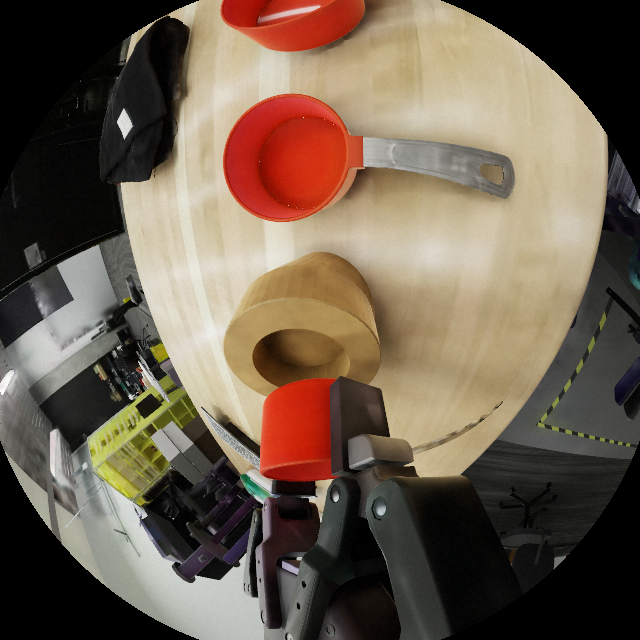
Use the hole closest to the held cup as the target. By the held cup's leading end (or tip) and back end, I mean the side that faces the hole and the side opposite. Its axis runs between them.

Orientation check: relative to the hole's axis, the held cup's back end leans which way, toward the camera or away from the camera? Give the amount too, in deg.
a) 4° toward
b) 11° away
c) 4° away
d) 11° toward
c
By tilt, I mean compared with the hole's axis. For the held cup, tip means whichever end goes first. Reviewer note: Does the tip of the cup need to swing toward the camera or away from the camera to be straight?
The tip needs to swing 4° away from the camera.
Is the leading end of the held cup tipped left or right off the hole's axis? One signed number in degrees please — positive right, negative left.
-8
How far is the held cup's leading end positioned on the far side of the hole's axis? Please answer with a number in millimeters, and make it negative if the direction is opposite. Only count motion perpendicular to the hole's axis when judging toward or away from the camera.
4
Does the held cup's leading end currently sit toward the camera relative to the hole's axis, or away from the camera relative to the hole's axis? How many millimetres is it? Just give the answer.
Away, 4 mm
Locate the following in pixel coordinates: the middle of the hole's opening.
(300, 365)
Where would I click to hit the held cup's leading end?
(314, 402)
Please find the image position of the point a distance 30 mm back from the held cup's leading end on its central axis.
(321, 461)
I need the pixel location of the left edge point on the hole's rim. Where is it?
(252, 360)
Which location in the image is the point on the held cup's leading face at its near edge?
(319, 375)
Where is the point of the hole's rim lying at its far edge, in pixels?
(299, 392)
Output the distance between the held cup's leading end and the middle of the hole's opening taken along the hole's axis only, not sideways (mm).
20 mm
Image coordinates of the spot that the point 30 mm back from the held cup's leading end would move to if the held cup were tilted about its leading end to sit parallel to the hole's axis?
(312, 460)
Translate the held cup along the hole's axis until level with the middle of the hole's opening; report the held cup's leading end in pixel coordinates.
(316, 371)
